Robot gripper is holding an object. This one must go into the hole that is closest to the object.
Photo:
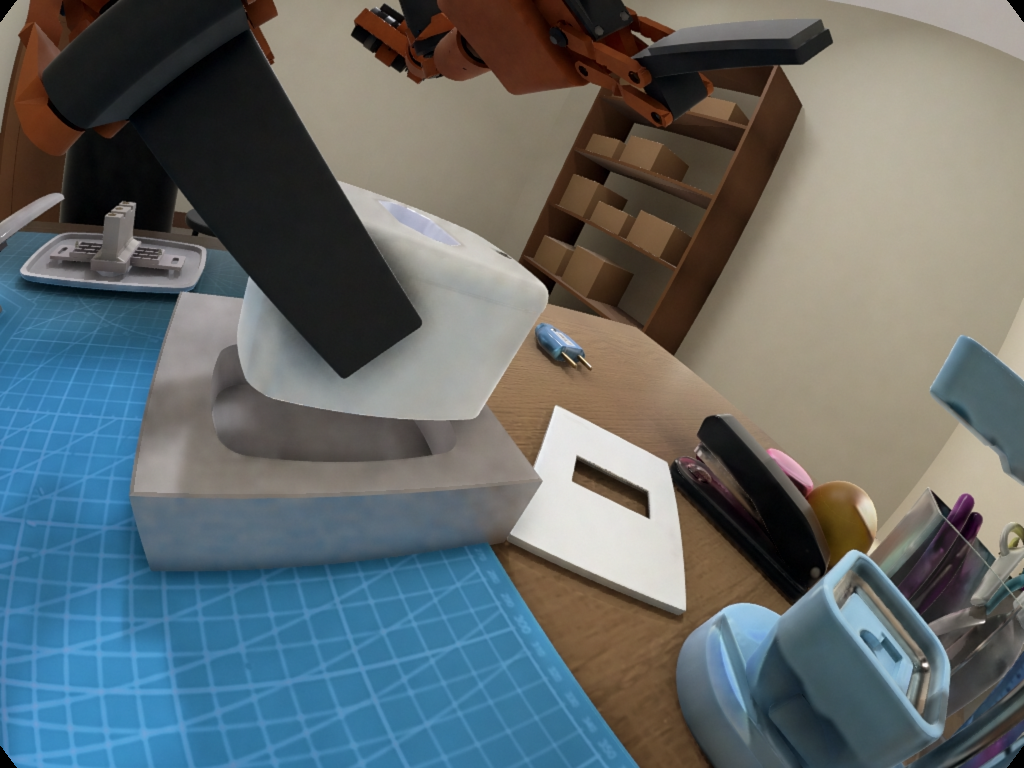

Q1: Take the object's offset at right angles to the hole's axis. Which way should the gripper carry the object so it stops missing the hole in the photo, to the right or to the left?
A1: It should carry it to the left.

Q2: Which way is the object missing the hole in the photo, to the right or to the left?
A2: It's missing it to the right.

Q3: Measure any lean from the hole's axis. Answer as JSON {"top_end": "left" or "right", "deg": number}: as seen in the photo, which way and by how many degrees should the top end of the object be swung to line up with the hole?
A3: {"top_end": "left", "deg": 4.8}

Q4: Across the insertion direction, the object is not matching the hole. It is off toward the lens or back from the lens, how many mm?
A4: Back from the lens, 1.5 mm.

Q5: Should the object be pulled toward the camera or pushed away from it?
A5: pulled

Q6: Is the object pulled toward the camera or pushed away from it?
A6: pushed
